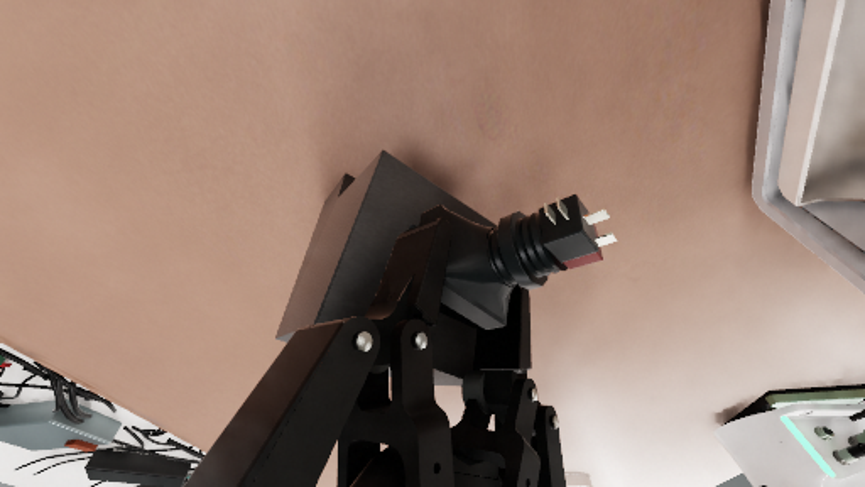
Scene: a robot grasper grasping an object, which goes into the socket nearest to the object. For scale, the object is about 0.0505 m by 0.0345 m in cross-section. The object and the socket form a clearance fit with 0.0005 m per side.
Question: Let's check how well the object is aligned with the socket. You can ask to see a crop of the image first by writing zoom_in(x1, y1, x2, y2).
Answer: zoom_in(210, 17, 680, 487)
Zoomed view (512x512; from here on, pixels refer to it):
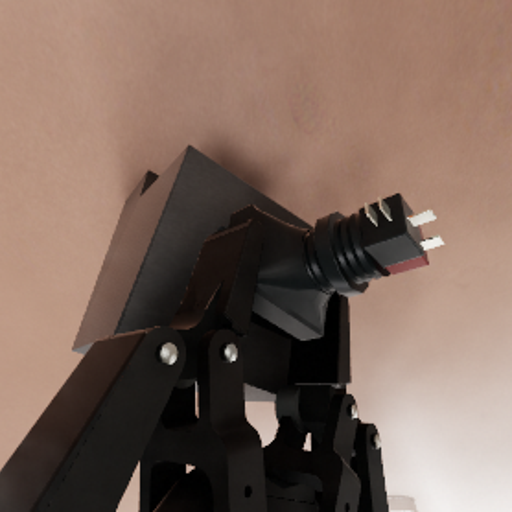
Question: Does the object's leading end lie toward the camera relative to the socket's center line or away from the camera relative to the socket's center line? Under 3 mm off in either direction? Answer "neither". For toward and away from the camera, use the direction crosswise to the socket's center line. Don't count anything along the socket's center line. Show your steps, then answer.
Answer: Leading end at [266, 279], socket at [256, 283]
Gap along the axis ≈ 17.6 mm
Pushed straight in, it lands at [241, 288]
Its miss has a component of 15.7 px toward the camera
Scale that way ≈ 1.75 px/mm
Offset = 15.7 / 1.75 = 9.0 mm
So: Toward
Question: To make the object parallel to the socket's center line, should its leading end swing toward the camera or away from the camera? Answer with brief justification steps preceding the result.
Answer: Leading end at [266, 279]
50 mm back along its center line: [389, 237]
If it were straight, that would be at [373, 241]
The difference has a component of 20.4 px away from the camera
At about 1.71 px/mm, that's 20.4 / 1.71 = 11.9 mm
Its tail end leans asin(11.9 / 50) = 14° that way, so its leading end points toward the camera
So: Away
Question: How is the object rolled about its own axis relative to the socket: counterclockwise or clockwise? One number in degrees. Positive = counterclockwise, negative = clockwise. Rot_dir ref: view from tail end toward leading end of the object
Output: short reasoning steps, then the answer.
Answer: Across its leading end, its midline runs from [263, 319] to [269, 244]
Matched to the socket, that would run from [263, 319] to [270, 245]
So it's rolled about 1° counterclockwise
So: 1
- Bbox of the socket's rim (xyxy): [197, 224, 302, 340]
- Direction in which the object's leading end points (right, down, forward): [-0.75, 0.32, 0.58]
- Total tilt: 14°
